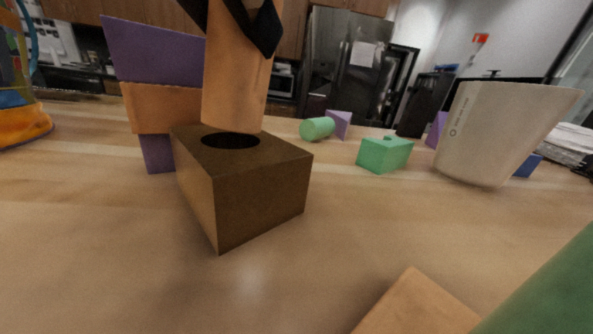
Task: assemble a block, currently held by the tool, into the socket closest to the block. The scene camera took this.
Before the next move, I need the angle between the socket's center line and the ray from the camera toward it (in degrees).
72.2°

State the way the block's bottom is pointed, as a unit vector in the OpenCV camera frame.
[-0.24, 0.92, 0.32]

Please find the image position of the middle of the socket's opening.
[232, 139]

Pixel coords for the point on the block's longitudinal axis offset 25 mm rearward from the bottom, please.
[237, 87]

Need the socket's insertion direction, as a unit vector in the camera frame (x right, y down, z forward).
[-0.12, 0.90, 0.42]

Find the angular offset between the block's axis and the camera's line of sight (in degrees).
79.5°

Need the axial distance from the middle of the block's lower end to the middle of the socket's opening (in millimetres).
9.3 mm

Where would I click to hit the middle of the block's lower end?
[232, 126]

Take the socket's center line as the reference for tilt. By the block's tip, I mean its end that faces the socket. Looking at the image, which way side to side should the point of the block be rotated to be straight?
Right

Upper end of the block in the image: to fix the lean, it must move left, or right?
left

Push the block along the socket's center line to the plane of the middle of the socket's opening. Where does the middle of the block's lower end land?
[232, 139]

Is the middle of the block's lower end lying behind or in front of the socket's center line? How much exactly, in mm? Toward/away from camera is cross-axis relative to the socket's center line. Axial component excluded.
Unclear from this view: somewhere between 3.0 mm in front and 7.0 mm behind. A closer look or another angle would help.

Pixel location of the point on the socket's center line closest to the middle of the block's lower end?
[231, 126]

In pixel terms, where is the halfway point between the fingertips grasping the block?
[251, 44]

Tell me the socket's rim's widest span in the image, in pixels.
60 px

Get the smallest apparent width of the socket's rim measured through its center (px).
17 px

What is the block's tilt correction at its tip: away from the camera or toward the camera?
The tip needs 3.3° away from the camera.

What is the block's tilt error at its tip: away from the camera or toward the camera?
The tip is off by 3.3° toward the camera.
